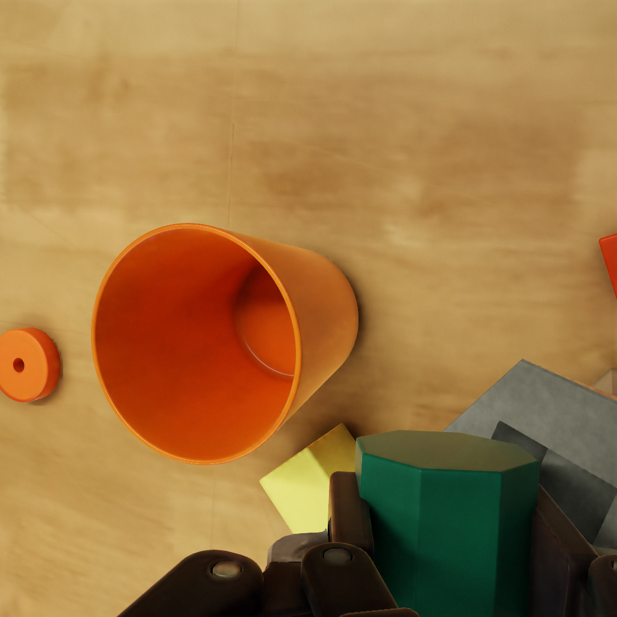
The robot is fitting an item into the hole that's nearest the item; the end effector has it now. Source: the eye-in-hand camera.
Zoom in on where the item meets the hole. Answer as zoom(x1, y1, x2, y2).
zoom(237, 237, 617, 617)
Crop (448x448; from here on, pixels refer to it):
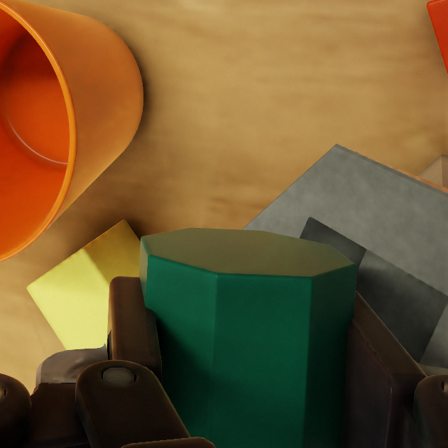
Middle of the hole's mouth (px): [333, 339]
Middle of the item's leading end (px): [291, 330]
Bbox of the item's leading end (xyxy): [247, 228, 338, 439]
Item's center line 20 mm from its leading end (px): [233, 351]
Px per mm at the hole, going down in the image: 4.9
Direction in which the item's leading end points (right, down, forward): [0.71, 0.01, 0.70]
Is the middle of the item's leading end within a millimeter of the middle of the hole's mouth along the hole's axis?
No
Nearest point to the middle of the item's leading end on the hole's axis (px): [291, 329]
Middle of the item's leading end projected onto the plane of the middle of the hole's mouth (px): [333, 339]
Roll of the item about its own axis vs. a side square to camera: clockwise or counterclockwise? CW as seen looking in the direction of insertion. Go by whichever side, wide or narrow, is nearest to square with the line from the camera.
Clockwise
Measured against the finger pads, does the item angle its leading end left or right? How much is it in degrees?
46° right
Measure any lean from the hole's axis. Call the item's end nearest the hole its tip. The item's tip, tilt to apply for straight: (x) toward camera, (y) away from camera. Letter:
x
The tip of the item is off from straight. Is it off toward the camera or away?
away
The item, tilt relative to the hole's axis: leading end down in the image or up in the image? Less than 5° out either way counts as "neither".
Up
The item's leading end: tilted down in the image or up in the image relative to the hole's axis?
Up
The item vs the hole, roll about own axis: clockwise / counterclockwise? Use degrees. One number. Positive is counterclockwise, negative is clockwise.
14
